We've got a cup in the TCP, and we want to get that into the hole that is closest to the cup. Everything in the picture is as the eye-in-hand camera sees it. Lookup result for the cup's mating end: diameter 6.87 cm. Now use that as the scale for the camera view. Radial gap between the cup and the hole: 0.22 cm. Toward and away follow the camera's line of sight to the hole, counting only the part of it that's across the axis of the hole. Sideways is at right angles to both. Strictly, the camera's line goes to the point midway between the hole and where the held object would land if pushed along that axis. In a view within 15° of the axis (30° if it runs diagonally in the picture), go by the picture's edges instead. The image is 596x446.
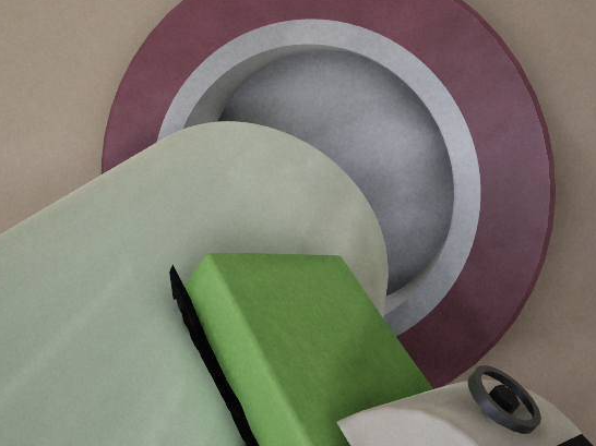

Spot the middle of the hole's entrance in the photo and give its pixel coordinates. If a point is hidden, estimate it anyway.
[303, 191]
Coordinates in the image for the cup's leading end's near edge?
[365, 193]
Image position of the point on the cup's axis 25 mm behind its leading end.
[207, 313]
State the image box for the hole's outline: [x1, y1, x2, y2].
[172, 44, 454, 332]
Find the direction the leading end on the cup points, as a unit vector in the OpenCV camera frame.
[0.28, -0.39, 0.88]
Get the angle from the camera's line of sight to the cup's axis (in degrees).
34.5
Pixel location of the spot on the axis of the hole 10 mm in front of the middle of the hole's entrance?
[292, 197]
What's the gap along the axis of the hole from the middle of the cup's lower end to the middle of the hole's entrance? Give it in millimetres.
18.6 mm
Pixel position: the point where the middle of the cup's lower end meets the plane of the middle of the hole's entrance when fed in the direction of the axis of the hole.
[271, 238]
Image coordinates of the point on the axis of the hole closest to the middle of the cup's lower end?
[282, 202]
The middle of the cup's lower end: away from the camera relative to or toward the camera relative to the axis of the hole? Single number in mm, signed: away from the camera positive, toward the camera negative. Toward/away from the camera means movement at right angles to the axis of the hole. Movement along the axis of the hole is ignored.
13.8
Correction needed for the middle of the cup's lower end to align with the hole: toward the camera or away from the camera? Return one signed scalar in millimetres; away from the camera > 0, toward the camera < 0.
-13.8
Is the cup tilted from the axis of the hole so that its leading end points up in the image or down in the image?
Up
